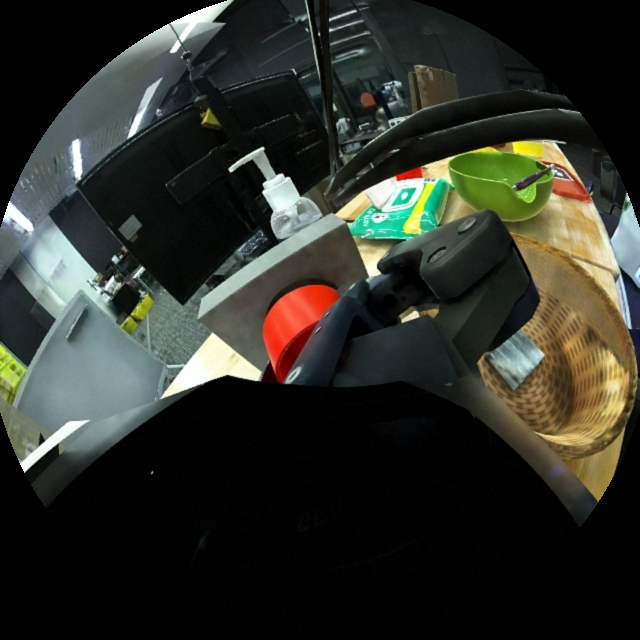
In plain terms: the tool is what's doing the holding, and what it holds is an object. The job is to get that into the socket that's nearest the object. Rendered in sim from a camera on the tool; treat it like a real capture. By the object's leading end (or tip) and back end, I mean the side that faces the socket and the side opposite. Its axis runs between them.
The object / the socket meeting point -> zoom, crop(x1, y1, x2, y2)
crop(210, 210, 360, 360)
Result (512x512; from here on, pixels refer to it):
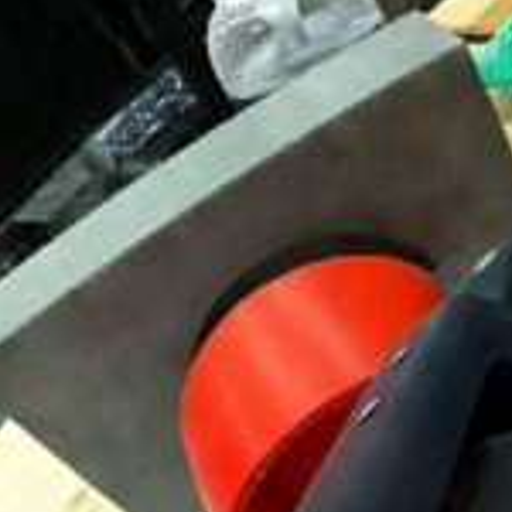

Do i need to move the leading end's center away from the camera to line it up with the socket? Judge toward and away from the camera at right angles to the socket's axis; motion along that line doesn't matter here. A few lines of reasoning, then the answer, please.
Leading end at (327, 385), socket at (332, 358)
Gap along the axis ≈ 17.2 mm
Pushed straight in, it lands at (306, 335)
Its miss has a component of 31.9 px towards the camera
Scale that way ≈ 3.59 px/mm
Offset = 31.9 / 3.59 = 8.9 mm
=> yes

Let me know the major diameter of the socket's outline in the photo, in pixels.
282

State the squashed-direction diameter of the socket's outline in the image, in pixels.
215

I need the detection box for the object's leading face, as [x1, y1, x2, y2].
[179, 252, 459, 494]

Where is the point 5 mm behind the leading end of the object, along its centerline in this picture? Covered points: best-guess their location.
(337, 401)

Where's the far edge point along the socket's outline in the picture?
(369, 446)

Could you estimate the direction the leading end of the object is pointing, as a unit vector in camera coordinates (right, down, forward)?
[-0.42, -0.59, 0.69]

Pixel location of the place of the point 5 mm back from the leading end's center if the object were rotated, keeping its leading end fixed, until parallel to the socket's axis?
(334, 401)
